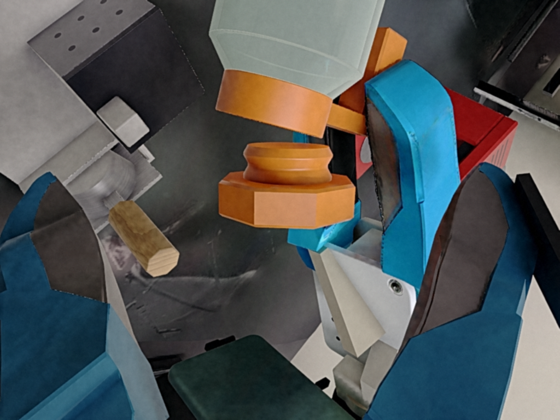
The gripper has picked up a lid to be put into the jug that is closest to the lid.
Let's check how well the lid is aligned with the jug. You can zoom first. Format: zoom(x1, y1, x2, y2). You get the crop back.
zoom(150, 40, 420, 310)
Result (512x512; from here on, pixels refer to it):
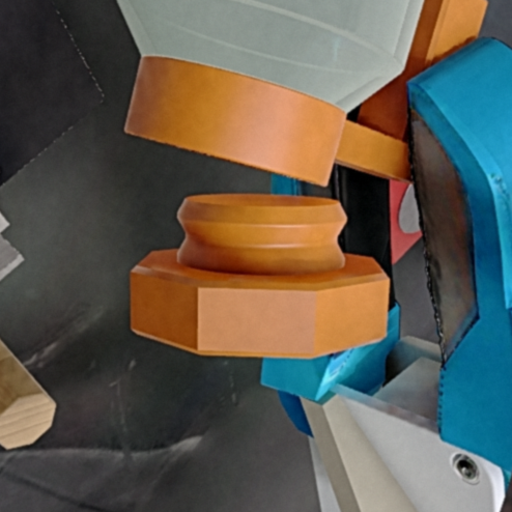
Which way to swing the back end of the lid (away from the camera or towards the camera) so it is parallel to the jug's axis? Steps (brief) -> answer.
If it were straight, the lid would be seen about 92° from end-on
It's seen about 94° from end-on
Its back end leans 94 - 92 = 2° away from the camera, so its leading end points towards the camera
So: Towards
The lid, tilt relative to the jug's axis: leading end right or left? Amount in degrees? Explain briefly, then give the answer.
Leading end at (262, 199)
20 mm back along its center line: (259, 310)
If it were straight, that would be at (233, 307)
The difference has a component of 25.8 px right
At about 5.49 px/mm, that's 25.8 / 5.49 = 4.7 mm
Its back end leans asin(4.7 / 20) = 14° that way, so its leading end points left
So: 14° left
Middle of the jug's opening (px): (226, 159)
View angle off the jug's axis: 90°
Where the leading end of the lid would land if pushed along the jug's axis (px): (270, 171)
